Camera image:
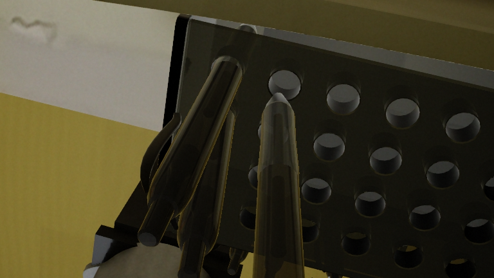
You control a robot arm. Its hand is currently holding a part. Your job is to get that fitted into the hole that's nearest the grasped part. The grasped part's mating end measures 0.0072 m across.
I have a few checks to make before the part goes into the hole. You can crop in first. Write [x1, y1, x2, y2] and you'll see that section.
[210, 40, 310, 140]
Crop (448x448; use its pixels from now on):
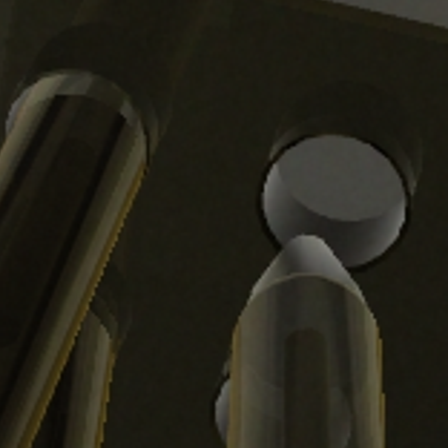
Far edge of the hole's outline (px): (316, 267)
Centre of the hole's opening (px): (333, 204)
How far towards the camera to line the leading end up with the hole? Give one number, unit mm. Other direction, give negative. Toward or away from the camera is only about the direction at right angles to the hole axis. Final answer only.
4.1
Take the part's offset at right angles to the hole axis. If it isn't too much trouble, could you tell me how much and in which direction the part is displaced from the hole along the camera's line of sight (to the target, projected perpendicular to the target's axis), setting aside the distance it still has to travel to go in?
4.1 mm away from the camera
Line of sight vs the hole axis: 22.4°
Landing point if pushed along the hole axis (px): (307, 248)
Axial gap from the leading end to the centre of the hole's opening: 0.8 mm
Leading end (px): (306, 252)
